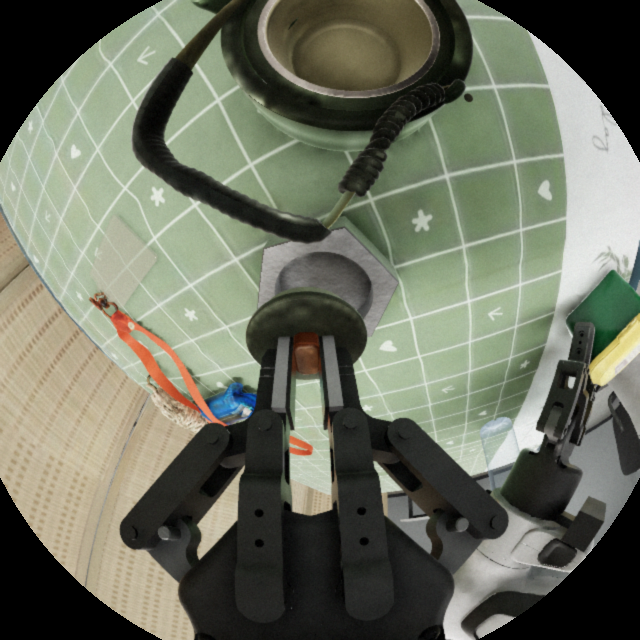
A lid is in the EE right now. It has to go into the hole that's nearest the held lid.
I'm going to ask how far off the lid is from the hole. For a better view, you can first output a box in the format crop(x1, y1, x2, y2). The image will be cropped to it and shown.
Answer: crop(220, 200, 410, 390)
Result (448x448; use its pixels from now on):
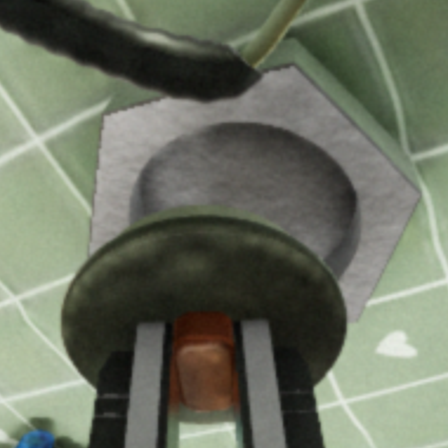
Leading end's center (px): (203, 296)
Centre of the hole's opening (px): (243, 228)
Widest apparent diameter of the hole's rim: 234 px
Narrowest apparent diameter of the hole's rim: 190 px
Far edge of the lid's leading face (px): (194, 367)
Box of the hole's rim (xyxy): [128, 121, 361, 313]
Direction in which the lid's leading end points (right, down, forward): [-0.05, -0.67, 0.75]
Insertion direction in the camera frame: [0.08, -0.65, 0.75]
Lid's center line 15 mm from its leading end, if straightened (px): (194, 346)
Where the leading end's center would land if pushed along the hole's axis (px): (216, 225)

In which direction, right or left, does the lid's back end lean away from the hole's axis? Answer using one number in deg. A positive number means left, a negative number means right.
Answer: -7

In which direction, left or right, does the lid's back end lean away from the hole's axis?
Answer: Right
